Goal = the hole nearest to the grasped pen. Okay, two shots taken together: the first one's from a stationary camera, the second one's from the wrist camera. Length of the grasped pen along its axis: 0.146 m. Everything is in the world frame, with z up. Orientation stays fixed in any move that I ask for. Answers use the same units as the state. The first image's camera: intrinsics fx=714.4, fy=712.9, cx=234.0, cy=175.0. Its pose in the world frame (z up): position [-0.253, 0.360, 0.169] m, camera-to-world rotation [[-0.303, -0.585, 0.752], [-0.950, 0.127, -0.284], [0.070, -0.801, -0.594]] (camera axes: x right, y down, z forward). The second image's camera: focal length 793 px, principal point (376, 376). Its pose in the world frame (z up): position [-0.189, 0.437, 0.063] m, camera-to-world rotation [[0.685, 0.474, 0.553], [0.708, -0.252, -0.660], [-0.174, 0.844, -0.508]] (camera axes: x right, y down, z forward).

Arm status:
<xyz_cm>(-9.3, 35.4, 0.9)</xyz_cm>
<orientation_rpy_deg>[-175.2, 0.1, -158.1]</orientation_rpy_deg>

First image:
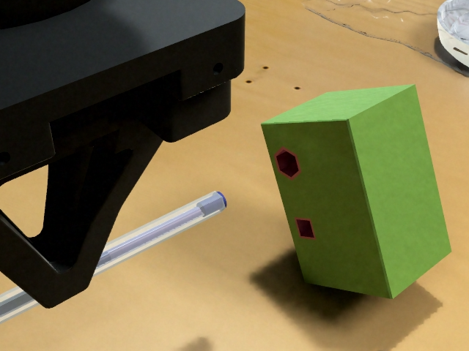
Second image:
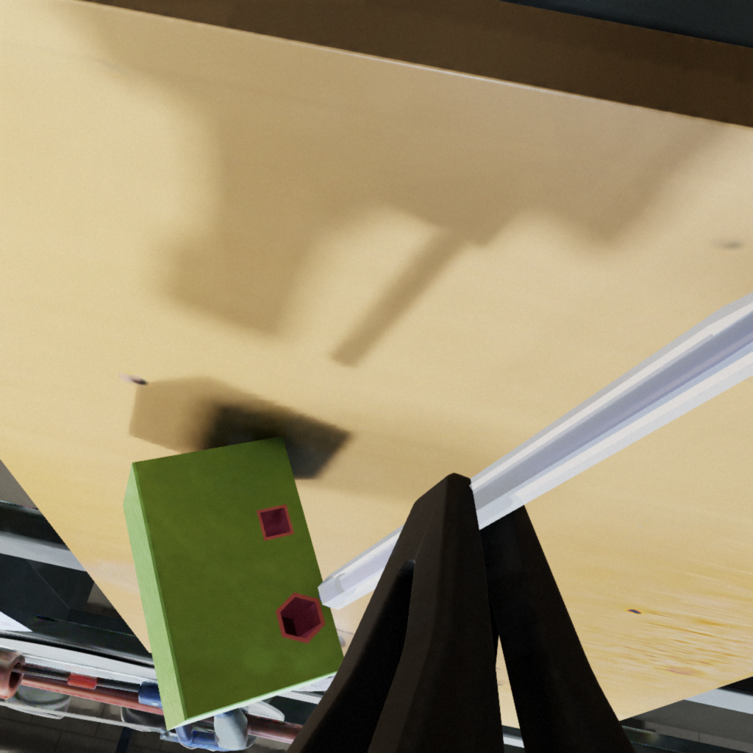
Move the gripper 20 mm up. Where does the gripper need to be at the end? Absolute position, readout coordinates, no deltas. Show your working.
Now at (-9.3, 35.4, 0.9)
Move by (0.0, 0.0, 2.0)
x: -9.3 + 0.0 = -9.3
y: 35.4 + 0.0 = 35.4
z: 0.9 + 2.0 = 2.9
So: (-9.3, 35.4, 2.9)
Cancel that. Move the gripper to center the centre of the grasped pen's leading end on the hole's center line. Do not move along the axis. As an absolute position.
(-9.2, 35.5, 0.7)
